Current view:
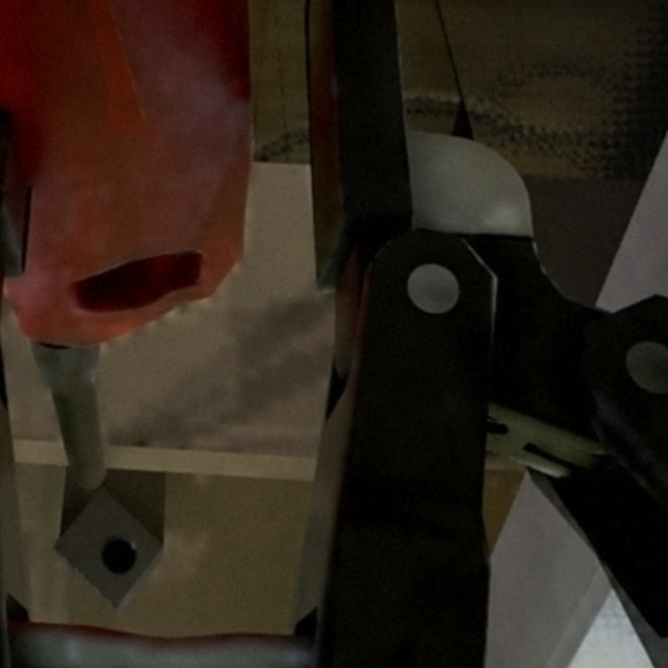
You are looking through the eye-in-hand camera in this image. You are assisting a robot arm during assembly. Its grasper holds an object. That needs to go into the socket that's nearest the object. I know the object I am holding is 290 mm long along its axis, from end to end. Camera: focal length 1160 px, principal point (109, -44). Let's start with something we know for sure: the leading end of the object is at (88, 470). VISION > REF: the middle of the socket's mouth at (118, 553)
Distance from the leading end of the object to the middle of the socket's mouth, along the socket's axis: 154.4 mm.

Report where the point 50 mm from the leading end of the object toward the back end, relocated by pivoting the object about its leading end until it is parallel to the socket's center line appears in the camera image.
(79, 426)
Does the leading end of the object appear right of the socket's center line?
no
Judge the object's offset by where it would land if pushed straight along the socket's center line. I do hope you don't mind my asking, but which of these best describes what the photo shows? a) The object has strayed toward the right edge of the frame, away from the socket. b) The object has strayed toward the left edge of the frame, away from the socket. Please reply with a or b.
b
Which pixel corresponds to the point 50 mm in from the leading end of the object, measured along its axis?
(81, 426)
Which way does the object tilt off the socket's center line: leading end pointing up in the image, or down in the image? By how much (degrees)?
0°
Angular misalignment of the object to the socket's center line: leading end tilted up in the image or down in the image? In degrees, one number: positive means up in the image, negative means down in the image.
0
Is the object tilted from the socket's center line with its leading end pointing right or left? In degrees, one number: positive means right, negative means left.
-1
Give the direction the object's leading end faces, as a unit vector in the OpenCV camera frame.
[0.02, 0.58, 0.82]
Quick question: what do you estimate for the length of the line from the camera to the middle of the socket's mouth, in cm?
50.7 cm
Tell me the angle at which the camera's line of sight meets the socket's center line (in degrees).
8°
